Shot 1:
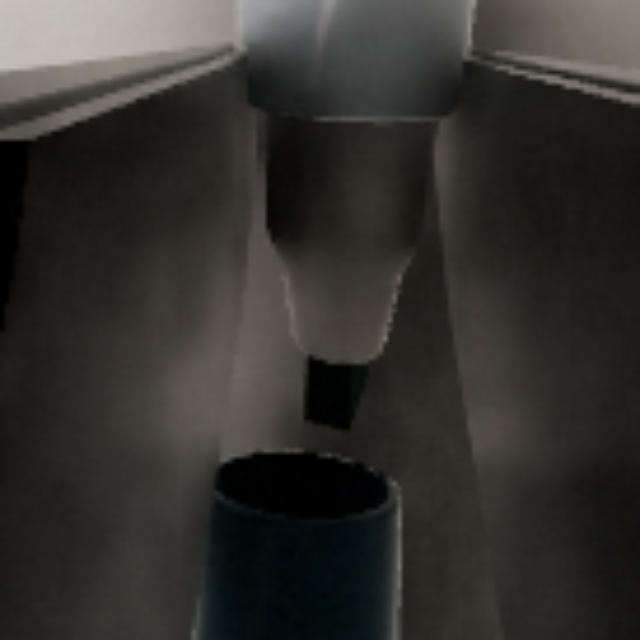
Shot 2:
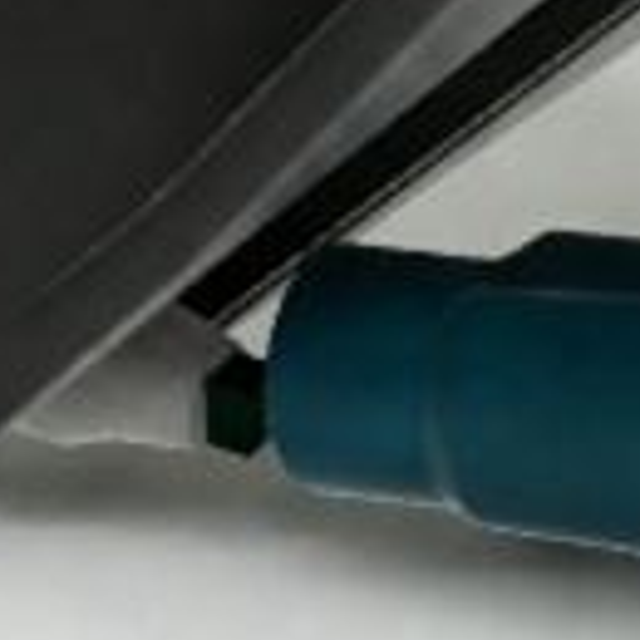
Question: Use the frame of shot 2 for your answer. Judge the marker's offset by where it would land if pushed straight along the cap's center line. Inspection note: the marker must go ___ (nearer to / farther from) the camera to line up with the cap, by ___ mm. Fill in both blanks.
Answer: Nearer to, 3.1 mm

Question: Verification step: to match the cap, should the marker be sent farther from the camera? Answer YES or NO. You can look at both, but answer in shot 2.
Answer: NO

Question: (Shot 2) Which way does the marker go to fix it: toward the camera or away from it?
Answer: Toward the camera, 3.1 mm.

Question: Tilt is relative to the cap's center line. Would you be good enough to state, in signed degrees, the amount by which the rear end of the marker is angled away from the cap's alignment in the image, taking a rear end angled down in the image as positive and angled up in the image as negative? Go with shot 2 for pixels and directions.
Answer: -11.1°

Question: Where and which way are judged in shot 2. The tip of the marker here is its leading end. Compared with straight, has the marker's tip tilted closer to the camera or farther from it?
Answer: Farther from the camera.

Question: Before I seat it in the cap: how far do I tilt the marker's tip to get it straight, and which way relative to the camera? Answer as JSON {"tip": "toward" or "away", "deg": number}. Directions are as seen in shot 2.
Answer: {"tip": "toward", "deg": 3.0}

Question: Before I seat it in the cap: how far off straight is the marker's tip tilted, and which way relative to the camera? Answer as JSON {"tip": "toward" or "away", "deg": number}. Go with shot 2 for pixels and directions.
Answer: {"tip": "away", "deg": 3.0}

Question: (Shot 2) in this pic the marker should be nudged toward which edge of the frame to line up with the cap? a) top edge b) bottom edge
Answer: a

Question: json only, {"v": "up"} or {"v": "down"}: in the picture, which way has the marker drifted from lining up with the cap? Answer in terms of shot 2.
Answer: {"v": "down"}

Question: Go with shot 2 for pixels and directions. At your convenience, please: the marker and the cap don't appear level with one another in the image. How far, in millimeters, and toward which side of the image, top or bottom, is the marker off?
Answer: Toward the bottom, 2.8 mm
